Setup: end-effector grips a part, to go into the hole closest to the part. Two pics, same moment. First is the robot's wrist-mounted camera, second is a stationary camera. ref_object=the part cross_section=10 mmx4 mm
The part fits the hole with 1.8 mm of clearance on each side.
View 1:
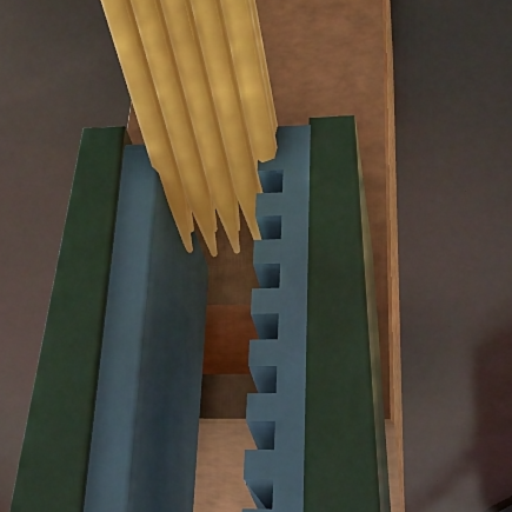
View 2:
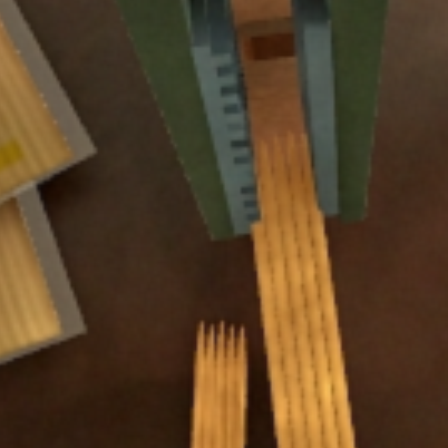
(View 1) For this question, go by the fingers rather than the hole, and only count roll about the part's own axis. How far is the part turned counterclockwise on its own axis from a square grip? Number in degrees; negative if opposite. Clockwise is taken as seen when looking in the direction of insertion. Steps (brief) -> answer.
Across its leading end, its midline runs from (189, 246) to (289, 242)
Square in the fingers, that would run from (189, 246) to (289, 243)
So it's rolled about 1° counterclockwise
=> 1

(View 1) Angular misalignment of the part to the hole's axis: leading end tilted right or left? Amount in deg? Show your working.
Leading end at (238, 244)
20 mm back along its center line: (201, 88)
If it were straight, that would be at (203, 87)
The difference has a component of 2.5 px left
At about 13.48 px/mm, that's 2.5 / 13.48 = 0.2 mm
Its tail end leans asin(0.2 / 20) = 1° that way, so its leading end points right
=> 1° right

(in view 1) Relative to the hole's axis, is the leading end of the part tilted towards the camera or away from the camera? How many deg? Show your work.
Leading end at (238, 244)
20 mm back along its center line: (201, 88)
If it were straight, that would be at (203, 87)
The difference has a component of 0.1 px away from the camera
At about 9.7 px/mm, that's 0.1 / 9.7 = 0.0 mm
Its tail end leans asin(0.0 / 20) = 0° that way
=> 0°
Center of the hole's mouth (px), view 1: (218, 338)
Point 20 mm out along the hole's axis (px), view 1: (183, 212)
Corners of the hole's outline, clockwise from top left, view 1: (152, 305), (291, 303), (288, 374), (143, 374)
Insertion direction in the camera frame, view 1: [0.18, 0.63, 0.76]
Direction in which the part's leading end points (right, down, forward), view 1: [0.19, 0.63, 0.76]
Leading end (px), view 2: (275, 136)
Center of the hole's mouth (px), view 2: (290, 44)
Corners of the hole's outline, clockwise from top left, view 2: (242, 38), (335, 26), (336, 51), (246, 62)
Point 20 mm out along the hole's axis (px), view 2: (306, 169)
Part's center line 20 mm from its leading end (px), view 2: (292, 267)
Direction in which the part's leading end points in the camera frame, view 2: [-0.13, -0.94, 0.33]
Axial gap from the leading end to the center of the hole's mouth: 13.9 mm
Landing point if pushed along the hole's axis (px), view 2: (265, 50)
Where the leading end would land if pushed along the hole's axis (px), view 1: (257, 329)

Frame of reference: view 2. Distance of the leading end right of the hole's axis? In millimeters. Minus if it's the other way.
-3.7

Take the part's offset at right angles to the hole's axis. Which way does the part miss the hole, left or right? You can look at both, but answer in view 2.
left
